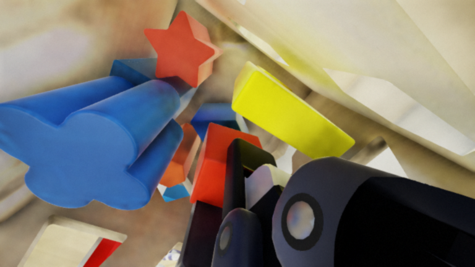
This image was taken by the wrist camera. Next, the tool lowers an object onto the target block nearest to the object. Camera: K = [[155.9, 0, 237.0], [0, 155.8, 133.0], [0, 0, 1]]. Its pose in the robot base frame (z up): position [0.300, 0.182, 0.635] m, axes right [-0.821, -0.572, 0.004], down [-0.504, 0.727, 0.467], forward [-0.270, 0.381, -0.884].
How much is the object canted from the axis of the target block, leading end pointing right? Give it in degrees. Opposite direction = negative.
-0.5
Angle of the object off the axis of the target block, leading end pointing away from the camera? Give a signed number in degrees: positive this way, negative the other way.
-1.5
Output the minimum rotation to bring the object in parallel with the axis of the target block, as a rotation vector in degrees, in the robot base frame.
[1, 1, 0]
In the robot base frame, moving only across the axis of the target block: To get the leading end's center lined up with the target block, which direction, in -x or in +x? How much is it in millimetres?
+x, 2.1 mm
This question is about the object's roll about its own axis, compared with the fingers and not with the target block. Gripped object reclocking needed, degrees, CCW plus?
-13.0°
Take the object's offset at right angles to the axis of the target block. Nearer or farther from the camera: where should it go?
farther
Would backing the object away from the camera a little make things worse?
No
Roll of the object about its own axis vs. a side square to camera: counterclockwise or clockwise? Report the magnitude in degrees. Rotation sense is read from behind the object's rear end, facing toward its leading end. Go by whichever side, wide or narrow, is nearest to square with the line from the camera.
Clockwise, 13.6°
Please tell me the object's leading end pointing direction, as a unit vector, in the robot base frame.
[0.02, -0.02, -1.00]
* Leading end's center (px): (227, 148)
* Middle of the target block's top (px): (223, 139)
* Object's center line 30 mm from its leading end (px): (223, 186)
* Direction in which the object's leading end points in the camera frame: [-0.01, -0.49, 0.87]
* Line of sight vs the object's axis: 35.1°
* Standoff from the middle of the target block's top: 13.3 mm
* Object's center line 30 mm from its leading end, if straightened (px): (223, 185)
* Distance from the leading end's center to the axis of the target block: 3.3 mm
